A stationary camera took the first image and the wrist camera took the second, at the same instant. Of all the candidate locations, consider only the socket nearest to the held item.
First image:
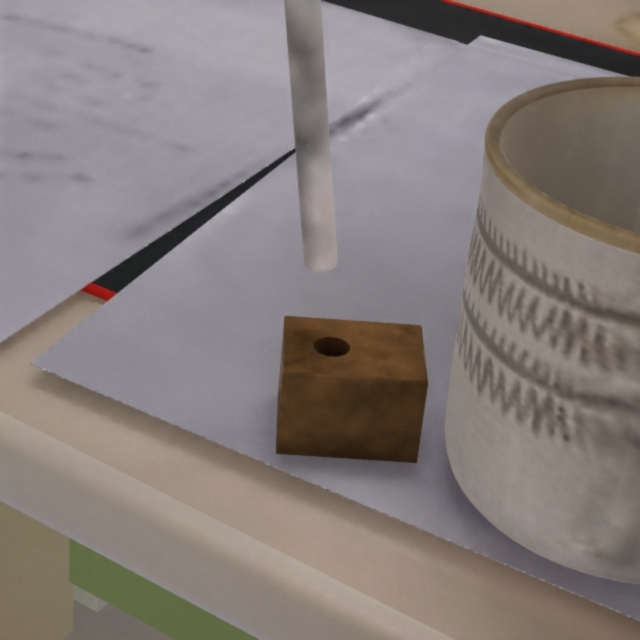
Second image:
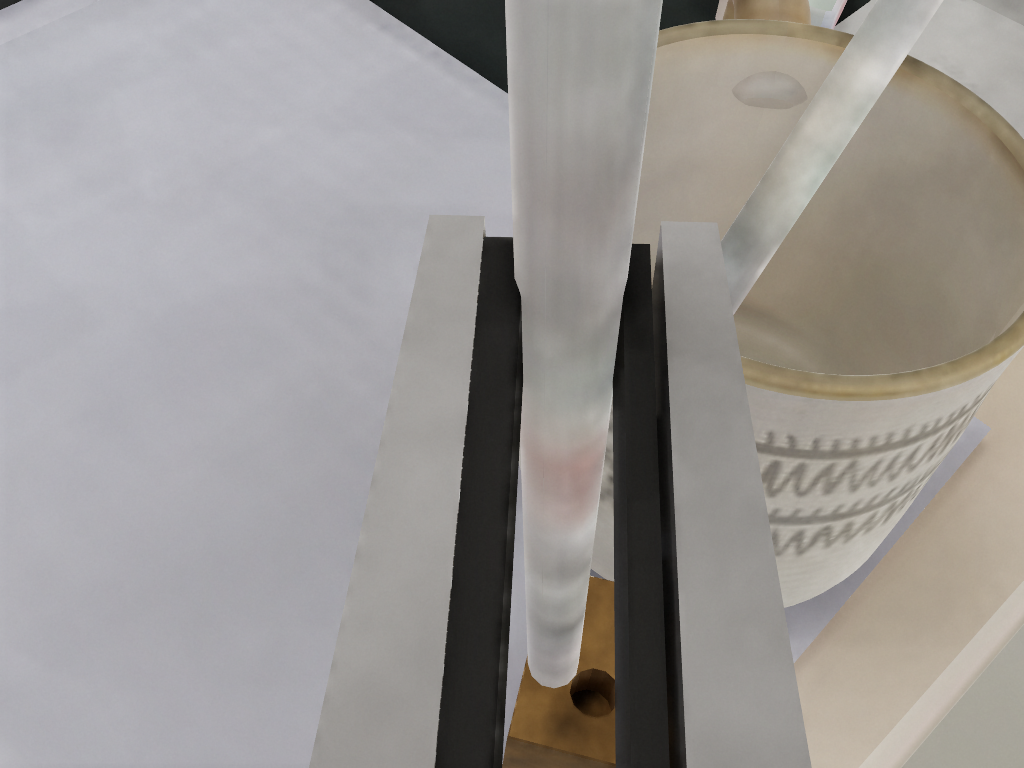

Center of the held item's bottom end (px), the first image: (321, 266)
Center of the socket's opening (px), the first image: (331, 346)
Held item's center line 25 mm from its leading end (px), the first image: (314, 166)
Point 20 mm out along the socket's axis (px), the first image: (339, 271)
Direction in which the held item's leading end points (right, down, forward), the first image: [0.06, 0.88, 0.47]
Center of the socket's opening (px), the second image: (594, 692)
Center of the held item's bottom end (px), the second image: (553, 665)
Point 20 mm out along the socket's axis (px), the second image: (610, 646)
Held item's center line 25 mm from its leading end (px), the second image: (555, 618)
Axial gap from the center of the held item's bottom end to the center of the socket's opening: 1.6 cm
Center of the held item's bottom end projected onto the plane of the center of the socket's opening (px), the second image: (544, 702)
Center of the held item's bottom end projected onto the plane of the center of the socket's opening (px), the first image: (315, 327)

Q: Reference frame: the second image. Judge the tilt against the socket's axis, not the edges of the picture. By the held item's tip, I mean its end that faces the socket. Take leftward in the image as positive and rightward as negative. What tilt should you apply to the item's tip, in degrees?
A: 2.2°

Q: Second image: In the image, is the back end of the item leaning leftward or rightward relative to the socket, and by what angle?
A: Leftward, 2.2°

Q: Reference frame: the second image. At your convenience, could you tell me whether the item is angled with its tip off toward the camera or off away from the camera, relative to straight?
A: Away

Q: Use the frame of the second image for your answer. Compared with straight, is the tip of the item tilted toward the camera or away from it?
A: The tip is tilted 8.6° away from the camera.

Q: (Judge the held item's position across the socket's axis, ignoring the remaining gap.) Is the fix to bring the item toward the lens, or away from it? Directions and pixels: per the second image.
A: Away from the lens, 4 mm.

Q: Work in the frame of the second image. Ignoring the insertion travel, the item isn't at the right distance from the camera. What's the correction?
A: Move it farther from the camera.

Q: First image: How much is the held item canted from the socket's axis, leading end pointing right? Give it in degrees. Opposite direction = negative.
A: 8.6

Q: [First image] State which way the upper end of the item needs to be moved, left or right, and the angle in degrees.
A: Right, 8.6 degrees
